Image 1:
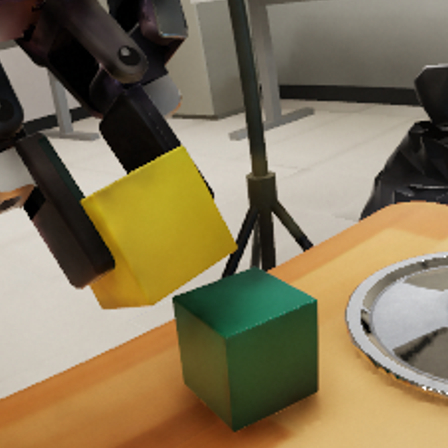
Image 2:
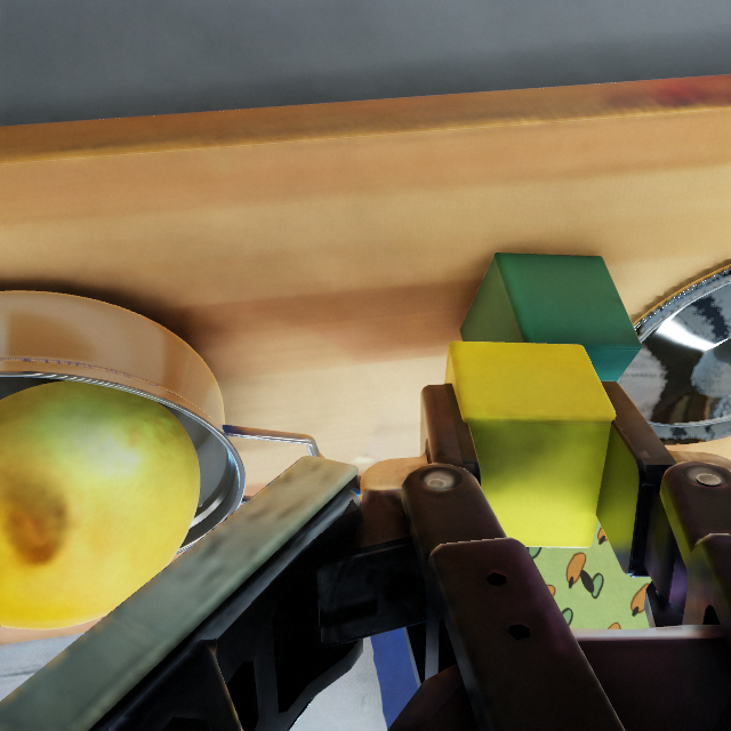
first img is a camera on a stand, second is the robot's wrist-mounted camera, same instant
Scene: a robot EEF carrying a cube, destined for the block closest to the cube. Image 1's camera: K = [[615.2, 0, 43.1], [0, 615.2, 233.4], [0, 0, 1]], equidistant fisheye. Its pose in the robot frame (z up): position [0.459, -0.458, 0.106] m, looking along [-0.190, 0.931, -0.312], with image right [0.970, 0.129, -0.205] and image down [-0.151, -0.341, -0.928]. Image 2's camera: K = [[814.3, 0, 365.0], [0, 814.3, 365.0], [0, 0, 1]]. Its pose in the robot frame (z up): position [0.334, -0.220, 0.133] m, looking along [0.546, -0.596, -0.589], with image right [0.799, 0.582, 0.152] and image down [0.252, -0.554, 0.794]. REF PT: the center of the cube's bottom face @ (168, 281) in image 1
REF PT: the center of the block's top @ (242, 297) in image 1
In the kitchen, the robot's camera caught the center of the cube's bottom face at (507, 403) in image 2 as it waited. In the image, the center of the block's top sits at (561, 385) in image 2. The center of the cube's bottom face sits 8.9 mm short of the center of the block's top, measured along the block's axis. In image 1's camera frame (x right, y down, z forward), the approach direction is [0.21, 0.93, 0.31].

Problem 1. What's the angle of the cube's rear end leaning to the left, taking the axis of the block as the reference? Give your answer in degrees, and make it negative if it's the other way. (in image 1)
20.4
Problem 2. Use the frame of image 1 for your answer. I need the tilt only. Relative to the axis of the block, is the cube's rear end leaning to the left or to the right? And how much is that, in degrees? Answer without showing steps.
20.4° left
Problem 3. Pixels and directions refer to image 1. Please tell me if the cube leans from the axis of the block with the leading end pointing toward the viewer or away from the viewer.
Toward
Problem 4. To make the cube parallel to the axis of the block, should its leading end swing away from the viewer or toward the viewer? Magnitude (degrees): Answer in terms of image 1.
13.0° away
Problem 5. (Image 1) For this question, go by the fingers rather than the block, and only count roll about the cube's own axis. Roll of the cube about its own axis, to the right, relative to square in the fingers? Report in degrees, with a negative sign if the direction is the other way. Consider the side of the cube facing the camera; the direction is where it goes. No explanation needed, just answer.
-2.9
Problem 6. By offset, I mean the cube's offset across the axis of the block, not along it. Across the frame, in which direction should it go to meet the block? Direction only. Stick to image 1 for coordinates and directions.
right
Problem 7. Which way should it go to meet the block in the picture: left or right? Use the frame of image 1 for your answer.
Right
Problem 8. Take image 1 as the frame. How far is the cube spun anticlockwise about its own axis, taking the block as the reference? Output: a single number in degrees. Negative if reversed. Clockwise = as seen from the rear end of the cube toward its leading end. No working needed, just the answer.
8.4
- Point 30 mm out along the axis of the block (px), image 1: (231, 189)
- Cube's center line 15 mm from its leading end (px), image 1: (140, 230)
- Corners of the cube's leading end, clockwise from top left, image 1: (101, 311), (180, 261), (240, 248), (151, 307)
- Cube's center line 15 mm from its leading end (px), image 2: (518, 443)
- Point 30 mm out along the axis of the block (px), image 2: (601, 498)
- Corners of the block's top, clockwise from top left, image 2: (527, 345), (645, 347), (589, 420), (483, 421)
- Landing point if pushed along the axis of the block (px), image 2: (497, 370)
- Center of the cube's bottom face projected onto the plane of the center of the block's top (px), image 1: (172, 312)
